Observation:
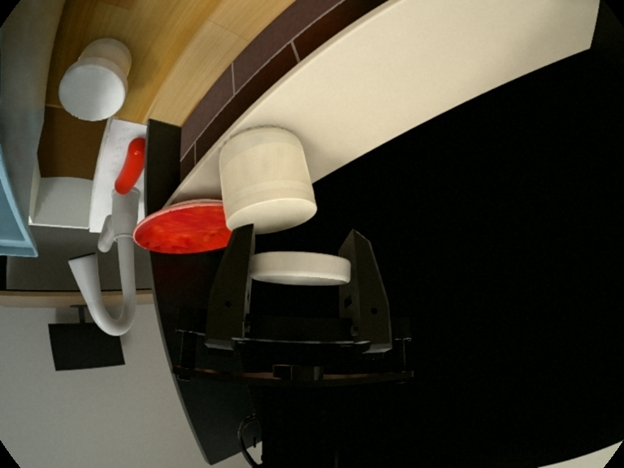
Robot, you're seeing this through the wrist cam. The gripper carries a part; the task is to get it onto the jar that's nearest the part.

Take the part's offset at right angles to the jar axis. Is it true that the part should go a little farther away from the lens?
No

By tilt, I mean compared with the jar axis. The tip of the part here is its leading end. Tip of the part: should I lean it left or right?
Left.

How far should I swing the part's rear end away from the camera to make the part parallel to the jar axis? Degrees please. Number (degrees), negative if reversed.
0

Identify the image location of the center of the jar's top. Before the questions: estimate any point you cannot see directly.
(272, 219)

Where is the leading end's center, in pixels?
(300, 261)

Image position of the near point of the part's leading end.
(300, 251)

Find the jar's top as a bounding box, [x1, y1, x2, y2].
[226, 199, 317, 234]

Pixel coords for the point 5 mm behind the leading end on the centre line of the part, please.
(299, 272)

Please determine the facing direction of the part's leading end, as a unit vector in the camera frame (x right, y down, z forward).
[0.04, -0.96, 0.27]

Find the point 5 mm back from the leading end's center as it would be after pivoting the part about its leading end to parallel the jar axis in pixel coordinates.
(302, 272)

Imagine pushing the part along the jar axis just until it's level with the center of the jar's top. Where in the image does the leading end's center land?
(292, 223)

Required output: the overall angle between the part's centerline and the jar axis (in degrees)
15
